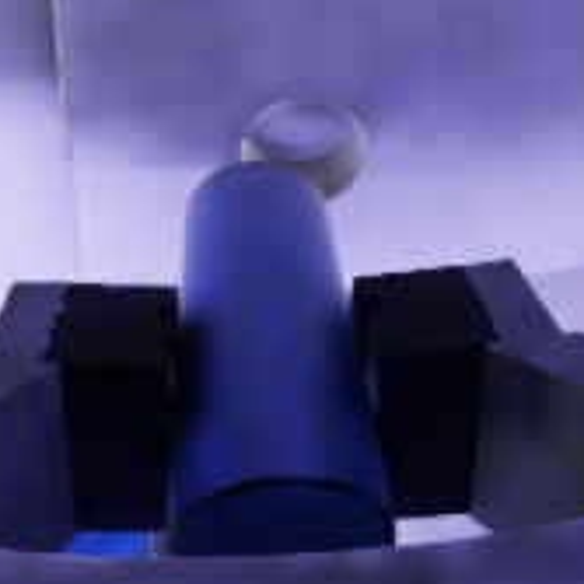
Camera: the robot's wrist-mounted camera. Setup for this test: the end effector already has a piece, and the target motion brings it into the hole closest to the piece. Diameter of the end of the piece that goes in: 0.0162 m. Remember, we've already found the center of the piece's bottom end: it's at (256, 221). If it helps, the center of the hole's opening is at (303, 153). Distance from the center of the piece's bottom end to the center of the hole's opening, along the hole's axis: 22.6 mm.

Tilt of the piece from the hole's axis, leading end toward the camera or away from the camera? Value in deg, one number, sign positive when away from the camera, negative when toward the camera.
0

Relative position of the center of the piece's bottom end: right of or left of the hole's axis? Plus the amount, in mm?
Left, 7 mm

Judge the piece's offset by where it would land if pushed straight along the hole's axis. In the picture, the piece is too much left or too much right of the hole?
Too much left

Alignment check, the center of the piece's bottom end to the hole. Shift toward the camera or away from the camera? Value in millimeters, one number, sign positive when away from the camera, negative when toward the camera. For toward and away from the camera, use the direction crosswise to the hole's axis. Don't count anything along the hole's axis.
4

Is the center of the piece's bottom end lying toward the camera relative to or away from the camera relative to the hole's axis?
Toward

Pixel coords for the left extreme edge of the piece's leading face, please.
(184, 228)

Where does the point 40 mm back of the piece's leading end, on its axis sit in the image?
(271, 465)

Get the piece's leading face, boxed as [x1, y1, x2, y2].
[183, 158, 328, 278]

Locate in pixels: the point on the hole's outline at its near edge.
(297, 97)

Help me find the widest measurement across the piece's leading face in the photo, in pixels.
145 px

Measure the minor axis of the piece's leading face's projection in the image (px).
119 px

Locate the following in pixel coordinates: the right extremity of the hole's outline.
(366, 145)

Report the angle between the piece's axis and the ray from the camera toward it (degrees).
31°

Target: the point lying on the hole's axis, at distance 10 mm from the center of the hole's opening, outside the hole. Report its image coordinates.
(309, 189)

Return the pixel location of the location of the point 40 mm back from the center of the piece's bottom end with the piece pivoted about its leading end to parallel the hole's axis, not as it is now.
(269, 468)

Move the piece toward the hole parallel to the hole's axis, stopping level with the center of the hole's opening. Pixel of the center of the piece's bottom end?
(251, 134)
